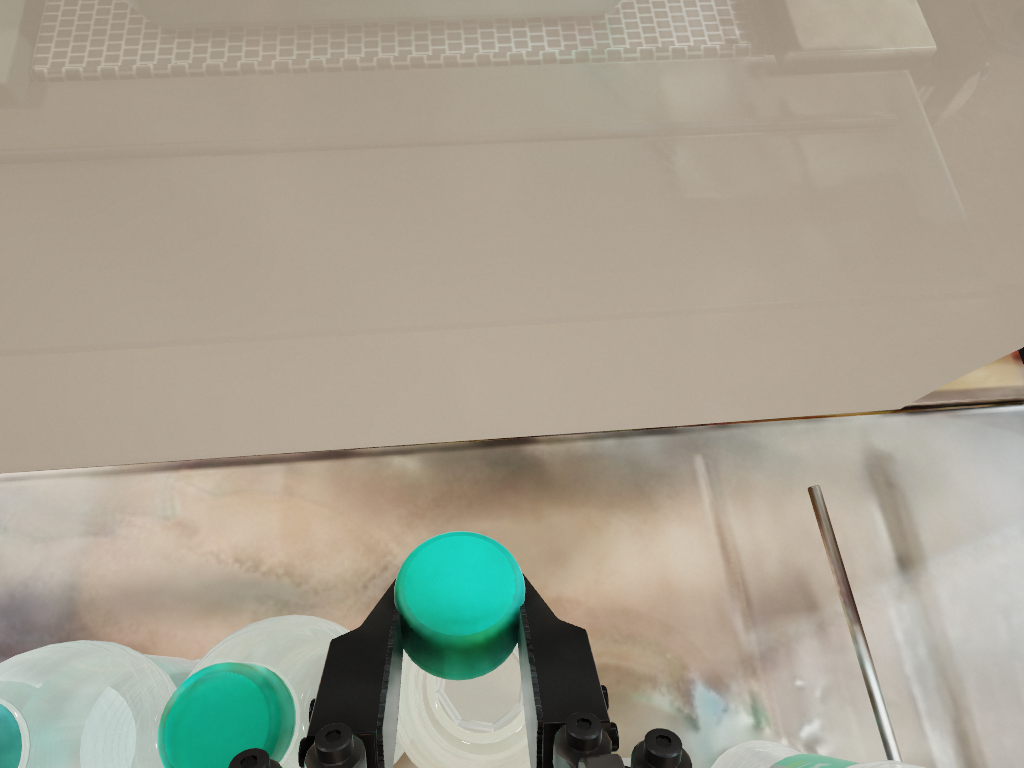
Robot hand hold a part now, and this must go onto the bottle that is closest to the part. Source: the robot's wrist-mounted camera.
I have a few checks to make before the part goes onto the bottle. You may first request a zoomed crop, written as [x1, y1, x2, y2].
[290, 440, 610, 760]
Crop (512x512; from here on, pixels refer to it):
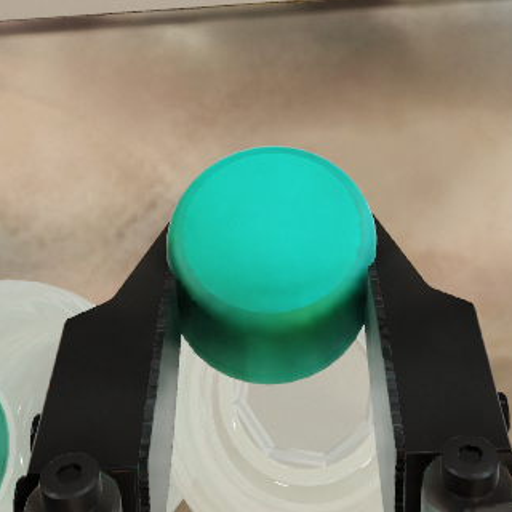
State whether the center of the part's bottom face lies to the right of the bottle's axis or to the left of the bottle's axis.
left
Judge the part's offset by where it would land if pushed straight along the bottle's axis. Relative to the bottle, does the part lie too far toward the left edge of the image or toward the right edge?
It lies too far toward the left edge.
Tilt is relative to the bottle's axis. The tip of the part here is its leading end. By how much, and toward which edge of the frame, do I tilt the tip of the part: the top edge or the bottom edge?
21.8° toward the top edge
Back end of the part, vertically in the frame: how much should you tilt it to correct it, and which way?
21.8°, down
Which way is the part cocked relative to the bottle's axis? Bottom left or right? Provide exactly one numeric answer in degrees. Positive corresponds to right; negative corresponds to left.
-0.9
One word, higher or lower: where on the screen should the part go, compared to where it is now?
lower
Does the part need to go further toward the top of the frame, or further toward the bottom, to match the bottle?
Further toward the bottom
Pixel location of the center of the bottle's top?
(309, 383)
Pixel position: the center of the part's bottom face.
(272, 287)
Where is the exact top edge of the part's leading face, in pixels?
(275, 199)
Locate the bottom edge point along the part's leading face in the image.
(268, 386)
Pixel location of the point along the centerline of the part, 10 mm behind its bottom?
(272, 255)
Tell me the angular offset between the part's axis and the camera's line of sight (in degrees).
27.0
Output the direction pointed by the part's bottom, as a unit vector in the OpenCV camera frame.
[-0.05, 0.71, 0.71]
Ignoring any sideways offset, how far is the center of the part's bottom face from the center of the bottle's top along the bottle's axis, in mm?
Unclear from nearly end-on: about 7 to 28 mm. A look from the side would help.
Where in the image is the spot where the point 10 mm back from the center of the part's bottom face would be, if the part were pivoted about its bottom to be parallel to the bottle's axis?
(270, 280)
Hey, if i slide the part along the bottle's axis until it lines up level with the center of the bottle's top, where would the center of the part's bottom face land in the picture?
(274, 296)
